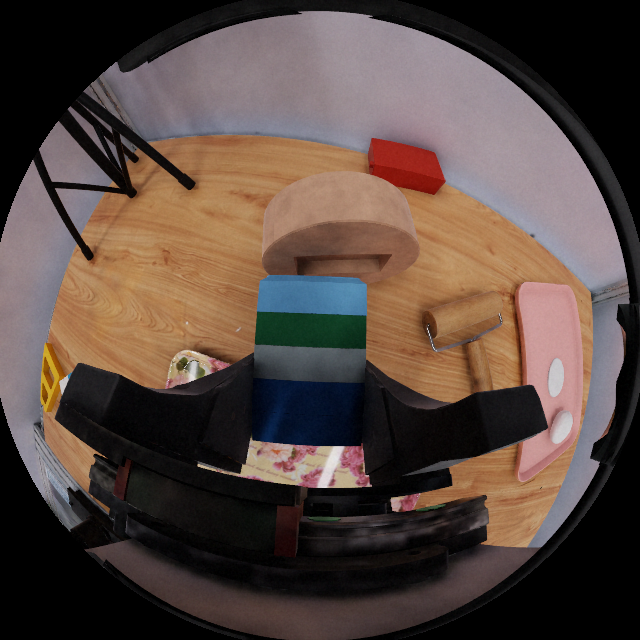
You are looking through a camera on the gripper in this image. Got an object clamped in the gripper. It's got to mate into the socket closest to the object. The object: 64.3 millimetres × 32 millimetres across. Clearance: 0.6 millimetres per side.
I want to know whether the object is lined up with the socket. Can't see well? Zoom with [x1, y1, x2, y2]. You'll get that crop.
[190, 160, 470, 440]
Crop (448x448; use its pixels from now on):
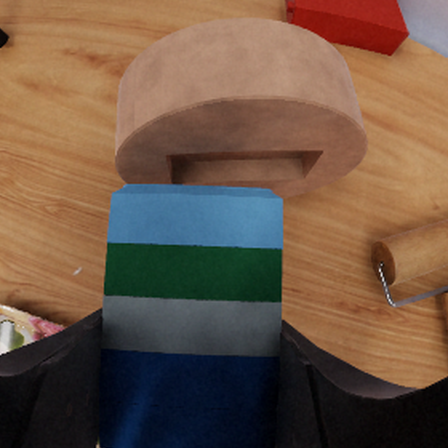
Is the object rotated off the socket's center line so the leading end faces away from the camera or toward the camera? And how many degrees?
1 degree away
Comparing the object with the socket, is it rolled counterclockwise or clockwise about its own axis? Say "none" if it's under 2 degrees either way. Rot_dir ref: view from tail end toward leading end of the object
none
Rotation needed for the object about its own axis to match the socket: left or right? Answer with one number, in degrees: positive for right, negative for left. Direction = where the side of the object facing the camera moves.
+1
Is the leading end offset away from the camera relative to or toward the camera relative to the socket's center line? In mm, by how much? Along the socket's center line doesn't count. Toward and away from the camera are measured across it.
8 mm toward
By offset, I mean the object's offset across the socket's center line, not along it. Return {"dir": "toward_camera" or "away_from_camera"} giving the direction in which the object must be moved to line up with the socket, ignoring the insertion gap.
{"dir": "away_from_camera"}
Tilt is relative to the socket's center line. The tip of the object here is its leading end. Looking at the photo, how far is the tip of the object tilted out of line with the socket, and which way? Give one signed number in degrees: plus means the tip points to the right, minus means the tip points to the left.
5°
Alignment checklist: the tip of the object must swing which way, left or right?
left
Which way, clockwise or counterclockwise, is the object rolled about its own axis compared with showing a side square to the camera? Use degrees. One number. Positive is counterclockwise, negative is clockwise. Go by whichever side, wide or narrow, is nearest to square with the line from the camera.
+2
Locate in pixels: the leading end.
(197, 196)
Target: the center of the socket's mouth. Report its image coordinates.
(242, 167)
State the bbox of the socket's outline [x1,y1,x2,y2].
[165, 150, 324, 184]
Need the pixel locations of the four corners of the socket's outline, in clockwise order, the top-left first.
(165, 155), (324, 150), (303, 179), (171, 184)
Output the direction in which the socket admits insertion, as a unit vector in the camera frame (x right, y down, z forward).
[-0.06, -0.98, 0.16]
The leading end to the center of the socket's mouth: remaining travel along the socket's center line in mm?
15 mm
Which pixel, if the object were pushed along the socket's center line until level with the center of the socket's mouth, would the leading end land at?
(196, 163)
